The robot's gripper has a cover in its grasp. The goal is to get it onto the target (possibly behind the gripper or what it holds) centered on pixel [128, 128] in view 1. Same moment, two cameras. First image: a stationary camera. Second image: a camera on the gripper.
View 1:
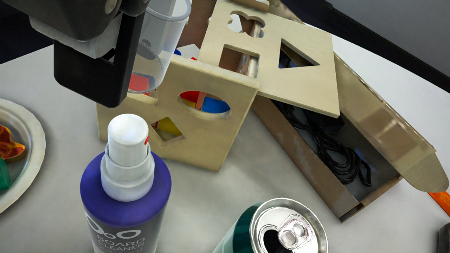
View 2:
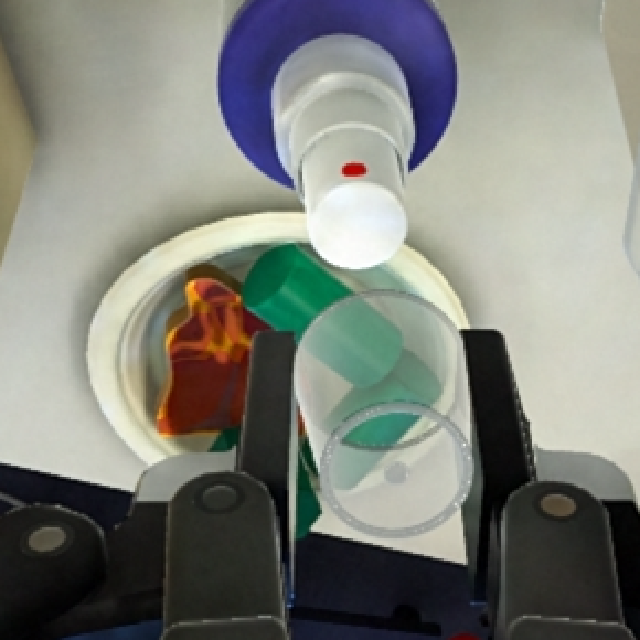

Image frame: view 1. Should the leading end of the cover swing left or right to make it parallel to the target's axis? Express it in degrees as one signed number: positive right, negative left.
16
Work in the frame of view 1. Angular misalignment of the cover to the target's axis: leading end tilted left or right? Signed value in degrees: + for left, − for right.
16
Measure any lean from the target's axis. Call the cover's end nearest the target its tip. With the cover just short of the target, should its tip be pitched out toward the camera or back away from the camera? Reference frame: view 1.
Out toward the camera
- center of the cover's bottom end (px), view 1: (128, 63)
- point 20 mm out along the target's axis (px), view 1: (129, 98)
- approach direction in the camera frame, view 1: [-0.25, 0.60, 0.76]
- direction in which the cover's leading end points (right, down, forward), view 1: [-0.51, 0.49, 0.71]
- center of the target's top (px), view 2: (358, 228)
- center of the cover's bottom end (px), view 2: (380, 372)
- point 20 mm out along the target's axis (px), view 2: (368, 296)
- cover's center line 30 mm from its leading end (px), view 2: (396, 469)
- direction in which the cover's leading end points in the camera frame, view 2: [-0.06, -0.44, 0.89]
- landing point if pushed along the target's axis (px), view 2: (360, 229)
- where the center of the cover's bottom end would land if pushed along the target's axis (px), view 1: (127, 128)
